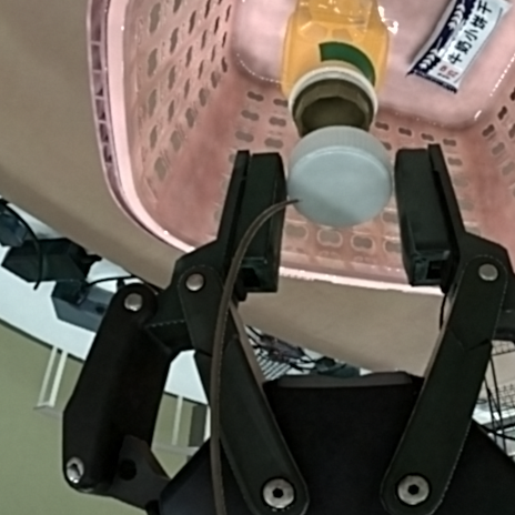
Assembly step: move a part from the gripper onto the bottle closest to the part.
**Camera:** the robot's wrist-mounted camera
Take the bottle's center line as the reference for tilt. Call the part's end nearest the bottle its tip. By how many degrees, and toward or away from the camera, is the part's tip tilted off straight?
5 degrees, away from the camera.
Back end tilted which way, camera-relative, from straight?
Toward the camera.
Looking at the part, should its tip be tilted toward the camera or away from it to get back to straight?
toward
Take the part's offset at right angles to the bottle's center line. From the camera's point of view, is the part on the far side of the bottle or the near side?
The near side
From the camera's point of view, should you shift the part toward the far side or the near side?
The far side
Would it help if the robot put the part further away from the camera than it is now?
Yes
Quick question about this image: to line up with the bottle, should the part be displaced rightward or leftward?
It should be displaced leftward.
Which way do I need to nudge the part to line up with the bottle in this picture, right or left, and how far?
Left, 2 mm
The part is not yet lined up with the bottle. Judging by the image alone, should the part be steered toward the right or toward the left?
Toward the left
